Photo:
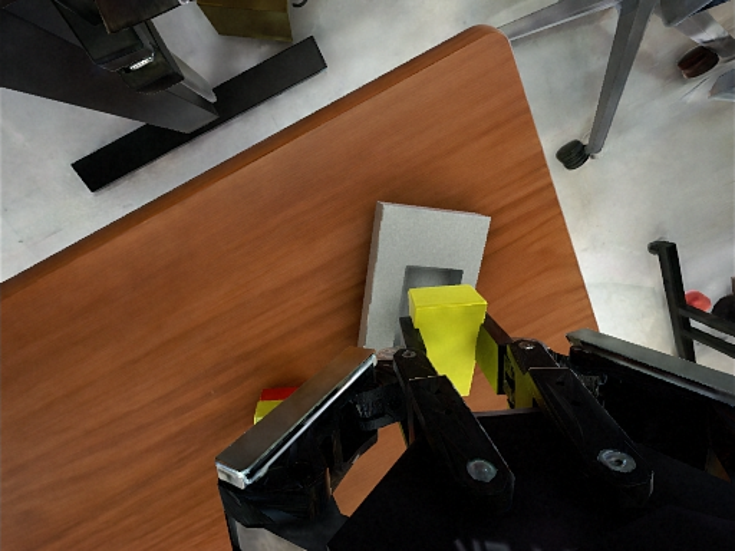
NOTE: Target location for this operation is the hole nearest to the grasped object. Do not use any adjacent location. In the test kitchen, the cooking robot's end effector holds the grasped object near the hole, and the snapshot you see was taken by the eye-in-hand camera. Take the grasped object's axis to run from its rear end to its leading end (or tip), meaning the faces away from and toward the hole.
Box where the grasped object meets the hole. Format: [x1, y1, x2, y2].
[330, 230, 540, 440]
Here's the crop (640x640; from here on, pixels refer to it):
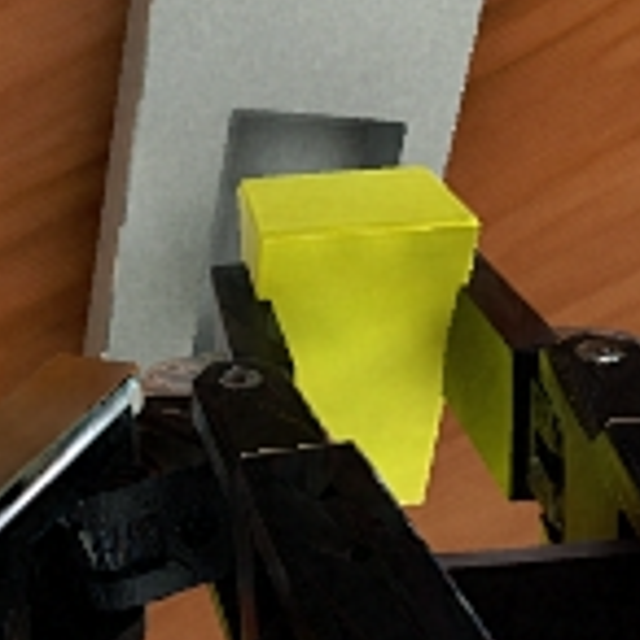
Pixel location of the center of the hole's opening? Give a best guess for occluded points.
(291, 276)
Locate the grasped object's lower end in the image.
(335, 342)
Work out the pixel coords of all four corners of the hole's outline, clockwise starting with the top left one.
(231, 106), (407, 122), (343, 427), (180, 422)
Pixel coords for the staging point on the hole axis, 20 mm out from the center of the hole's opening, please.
(326, 325)
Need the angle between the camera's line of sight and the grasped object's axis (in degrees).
28 degrees
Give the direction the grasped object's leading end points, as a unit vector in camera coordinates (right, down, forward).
[0.00, -0.26, 0.96]
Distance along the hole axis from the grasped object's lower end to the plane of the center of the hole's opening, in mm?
25.6 mm
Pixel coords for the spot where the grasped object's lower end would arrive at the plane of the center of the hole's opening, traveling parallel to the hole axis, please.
(288, 278)
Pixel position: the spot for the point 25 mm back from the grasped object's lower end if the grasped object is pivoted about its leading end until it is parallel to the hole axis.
(395, 425)
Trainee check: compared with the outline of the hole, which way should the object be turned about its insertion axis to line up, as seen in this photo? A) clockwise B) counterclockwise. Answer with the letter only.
A
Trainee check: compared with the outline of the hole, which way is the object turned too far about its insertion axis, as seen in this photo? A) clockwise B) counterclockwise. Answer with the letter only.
B
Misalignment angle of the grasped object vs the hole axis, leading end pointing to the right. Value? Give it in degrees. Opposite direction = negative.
8
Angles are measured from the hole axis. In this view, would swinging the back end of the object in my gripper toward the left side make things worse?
Yes
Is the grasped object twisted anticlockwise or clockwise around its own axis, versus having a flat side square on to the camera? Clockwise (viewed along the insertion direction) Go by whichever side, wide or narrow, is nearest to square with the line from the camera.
Clockwise
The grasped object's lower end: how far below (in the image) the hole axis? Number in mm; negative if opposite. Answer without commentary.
0.4
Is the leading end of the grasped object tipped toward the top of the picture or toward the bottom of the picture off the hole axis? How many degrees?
Down, 2 degrees
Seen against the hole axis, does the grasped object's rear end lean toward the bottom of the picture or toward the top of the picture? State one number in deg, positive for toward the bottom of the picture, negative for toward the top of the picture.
-2
